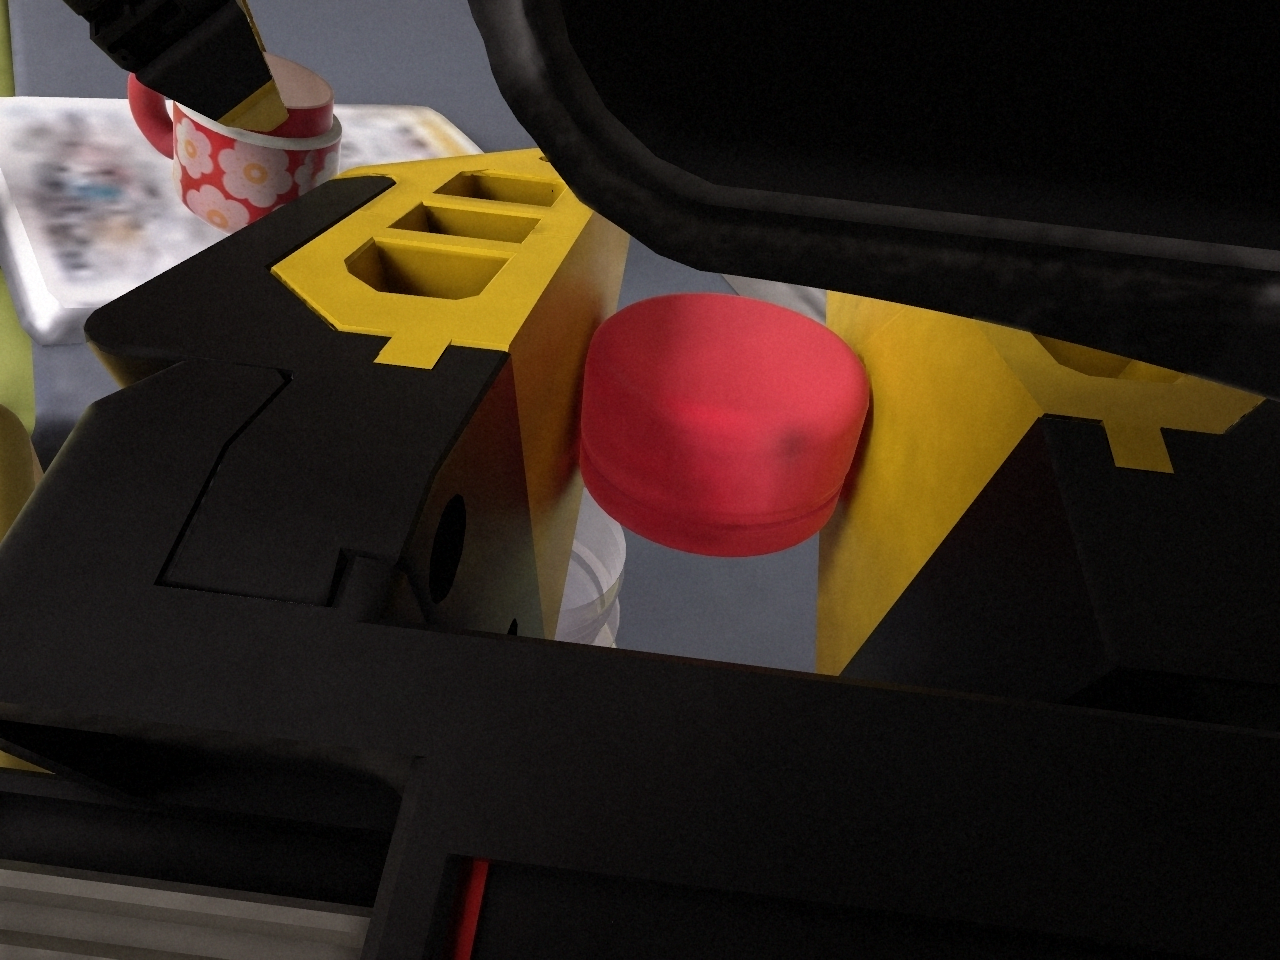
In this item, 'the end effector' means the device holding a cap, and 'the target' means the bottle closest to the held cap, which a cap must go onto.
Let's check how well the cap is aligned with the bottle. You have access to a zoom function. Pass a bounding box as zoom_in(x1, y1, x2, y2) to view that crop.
zoom_in(300, 210, 910, 820)
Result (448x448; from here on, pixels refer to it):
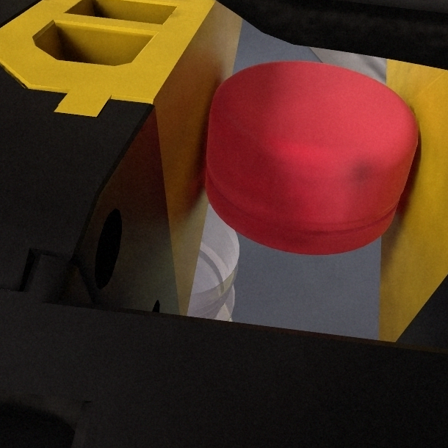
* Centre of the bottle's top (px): [173, 249]
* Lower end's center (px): [299, 190]
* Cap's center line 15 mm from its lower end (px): [314, 111]
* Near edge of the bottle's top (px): [149, 302]
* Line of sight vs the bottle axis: 40°
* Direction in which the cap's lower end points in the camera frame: [-0.09, 0.79, 0.61]
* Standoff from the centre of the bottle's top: 30.9 mm
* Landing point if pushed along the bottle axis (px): [251, 296]
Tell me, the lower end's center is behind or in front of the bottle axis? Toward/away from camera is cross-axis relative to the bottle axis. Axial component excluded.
In front
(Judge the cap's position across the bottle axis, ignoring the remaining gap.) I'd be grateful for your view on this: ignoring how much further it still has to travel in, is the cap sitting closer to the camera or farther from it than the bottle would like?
closer
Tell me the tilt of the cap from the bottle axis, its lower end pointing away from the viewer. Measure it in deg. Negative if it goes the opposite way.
-5
